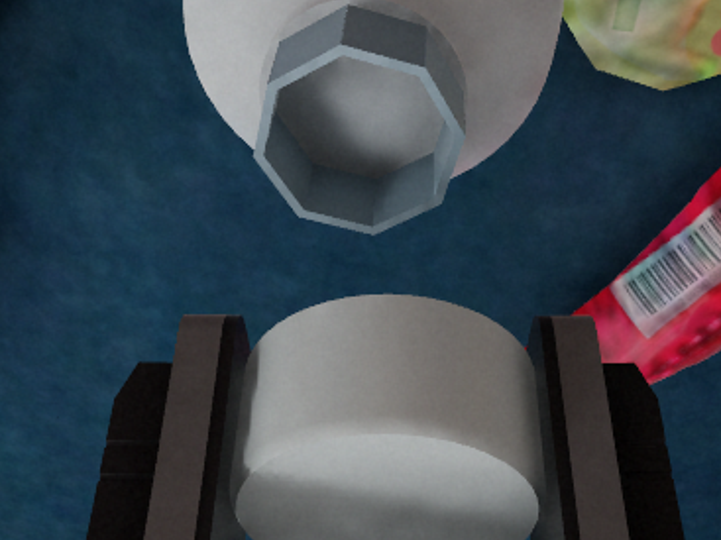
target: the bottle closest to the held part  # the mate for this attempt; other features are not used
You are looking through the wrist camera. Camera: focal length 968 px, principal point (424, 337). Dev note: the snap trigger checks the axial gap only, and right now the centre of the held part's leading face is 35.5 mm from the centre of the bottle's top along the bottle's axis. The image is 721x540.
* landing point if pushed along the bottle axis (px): (398, 229)
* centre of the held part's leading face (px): (390, 390)
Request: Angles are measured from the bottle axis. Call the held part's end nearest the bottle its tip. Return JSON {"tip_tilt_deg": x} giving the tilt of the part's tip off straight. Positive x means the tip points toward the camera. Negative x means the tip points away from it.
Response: {"tip_tilt_deg": 11}
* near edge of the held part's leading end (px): (402, 294)
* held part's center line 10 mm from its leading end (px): (389, 459)
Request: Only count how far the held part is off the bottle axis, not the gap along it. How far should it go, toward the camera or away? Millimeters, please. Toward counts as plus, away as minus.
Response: +13.5 mm
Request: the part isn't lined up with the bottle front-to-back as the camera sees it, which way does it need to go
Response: forward, toward the camera
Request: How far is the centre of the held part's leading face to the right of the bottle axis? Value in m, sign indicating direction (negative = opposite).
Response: 0.0068
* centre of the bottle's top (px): (358, 146)
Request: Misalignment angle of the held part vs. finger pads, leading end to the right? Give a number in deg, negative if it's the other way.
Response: 1
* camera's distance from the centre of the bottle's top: 14.1 cm
